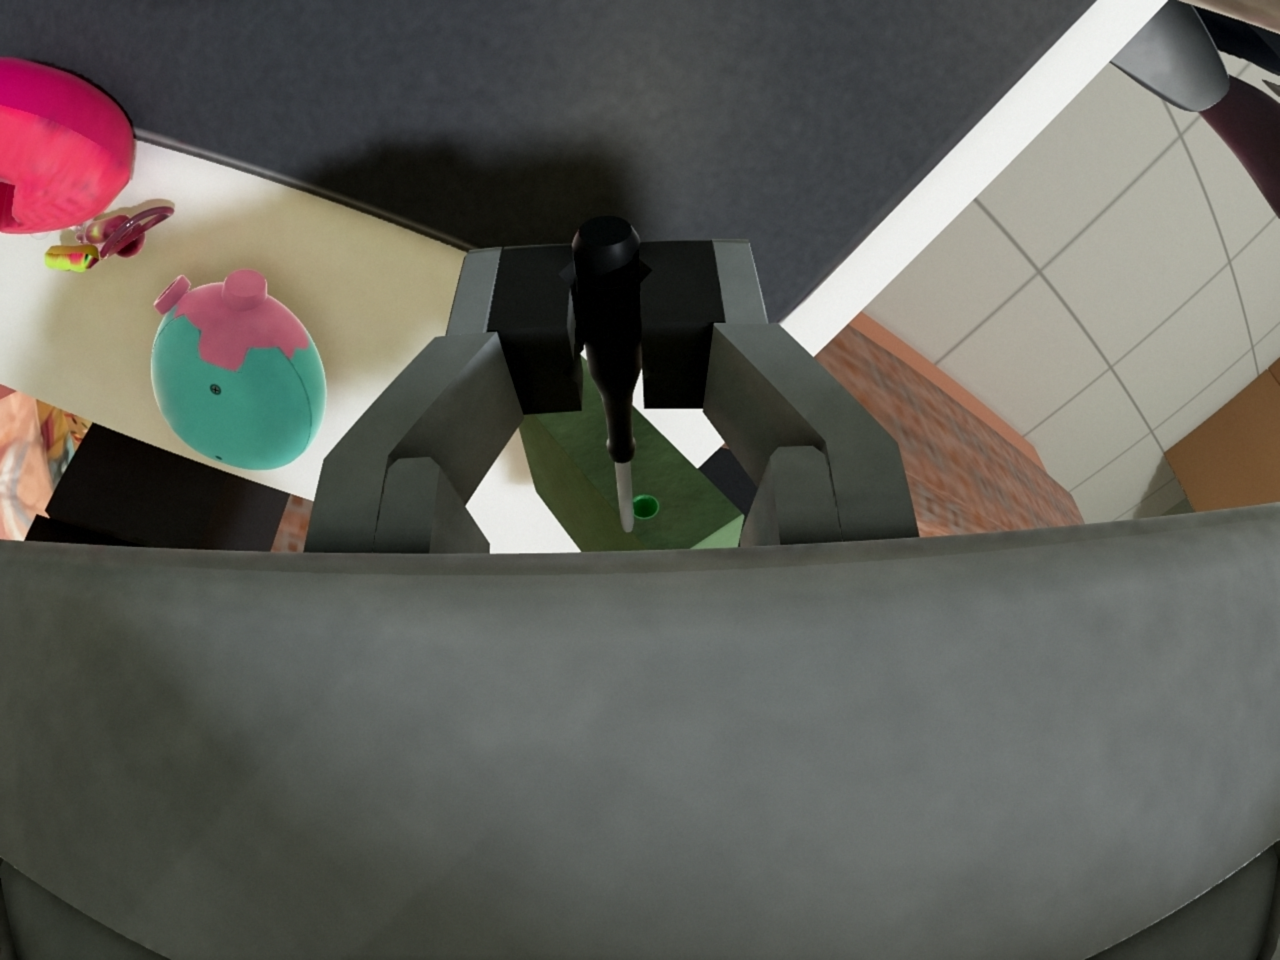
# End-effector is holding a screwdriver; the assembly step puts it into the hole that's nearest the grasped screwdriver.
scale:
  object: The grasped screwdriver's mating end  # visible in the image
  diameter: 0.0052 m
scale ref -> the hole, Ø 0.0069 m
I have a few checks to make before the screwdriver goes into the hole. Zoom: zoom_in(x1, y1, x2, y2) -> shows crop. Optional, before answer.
zoom_in(540, 450, 710, 620)
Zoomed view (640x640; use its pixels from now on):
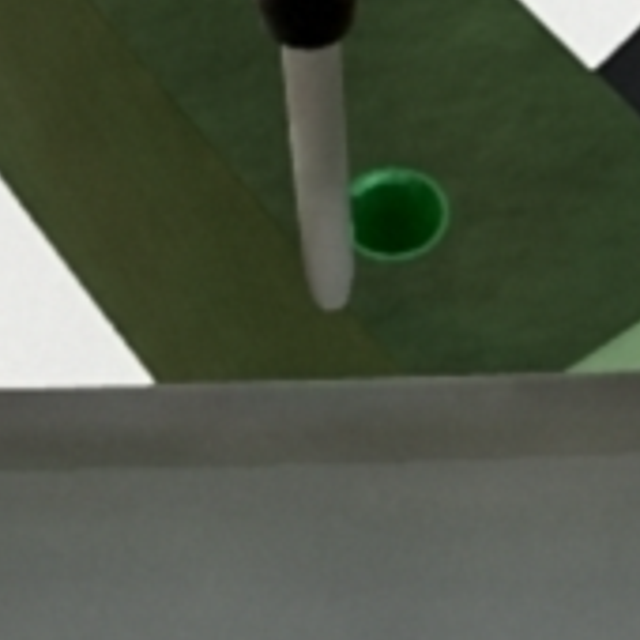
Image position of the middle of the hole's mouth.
[392, 213]
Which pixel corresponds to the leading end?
[331, 304]
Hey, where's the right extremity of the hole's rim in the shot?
[443, 210]
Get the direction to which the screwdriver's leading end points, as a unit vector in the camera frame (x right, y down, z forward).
[0.02, 0.50, 0.86]
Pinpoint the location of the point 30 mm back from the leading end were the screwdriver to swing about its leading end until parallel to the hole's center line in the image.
[309, 8]
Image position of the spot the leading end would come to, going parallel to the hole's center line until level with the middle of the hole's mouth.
[331, 305]
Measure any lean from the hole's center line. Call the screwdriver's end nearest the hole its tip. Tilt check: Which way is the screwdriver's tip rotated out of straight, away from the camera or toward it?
The tip is rotated 7.7° away from the camera.
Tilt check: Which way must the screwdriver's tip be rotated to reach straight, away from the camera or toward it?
The tip must be rotated 7.7° toward the camera.
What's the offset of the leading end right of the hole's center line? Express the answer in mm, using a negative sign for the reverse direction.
-4.4
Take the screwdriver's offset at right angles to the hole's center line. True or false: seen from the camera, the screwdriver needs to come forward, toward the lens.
False
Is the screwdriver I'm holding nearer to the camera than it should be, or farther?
It's nearer than it should be.
